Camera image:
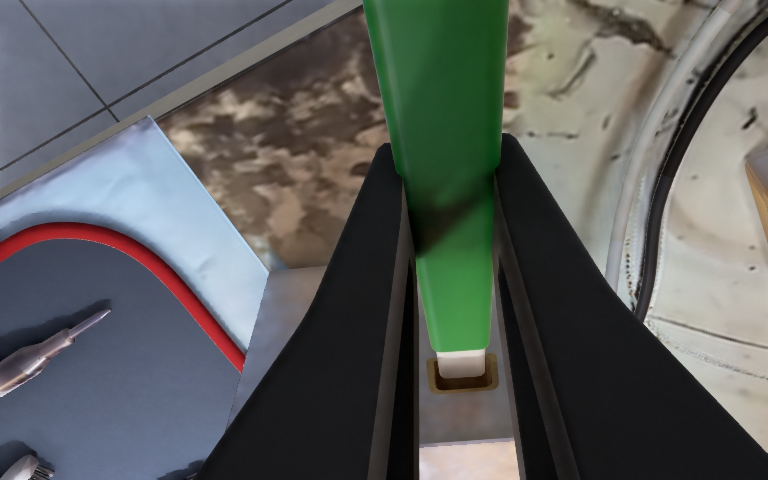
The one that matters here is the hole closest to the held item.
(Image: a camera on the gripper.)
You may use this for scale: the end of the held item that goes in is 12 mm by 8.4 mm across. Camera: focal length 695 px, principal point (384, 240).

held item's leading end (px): (461, 363)
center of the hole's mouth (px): (462, 373)
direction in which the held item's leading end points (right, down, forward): [0.12, 0.50, 0.86]
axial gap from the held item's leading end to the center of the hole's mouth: 2.8 mm
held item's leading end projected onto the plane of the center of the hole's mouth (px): (462, 373)

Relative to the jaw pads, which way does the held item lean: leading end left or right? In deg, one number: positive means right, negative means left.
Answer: 0

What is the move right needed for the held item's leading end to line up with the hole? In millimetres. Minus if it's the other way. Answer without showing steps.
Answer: 0.1

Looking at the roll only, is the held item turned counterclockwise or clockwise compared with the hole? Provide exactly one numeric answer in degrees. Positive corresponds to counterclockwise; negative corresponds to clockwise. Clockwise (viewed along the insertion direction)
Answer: -1

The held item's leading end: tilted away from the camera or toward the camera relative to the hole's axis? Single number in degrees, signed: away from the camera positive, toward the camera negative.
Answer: 27

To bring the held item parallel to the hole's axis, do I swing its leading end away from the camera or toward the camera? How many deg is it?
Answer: toward, 27°

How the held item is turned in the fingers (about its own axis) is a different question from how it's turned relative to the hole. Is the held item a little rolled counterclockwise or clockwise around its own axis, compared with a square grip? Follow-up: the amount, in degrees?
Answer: counterclockwise, 1°
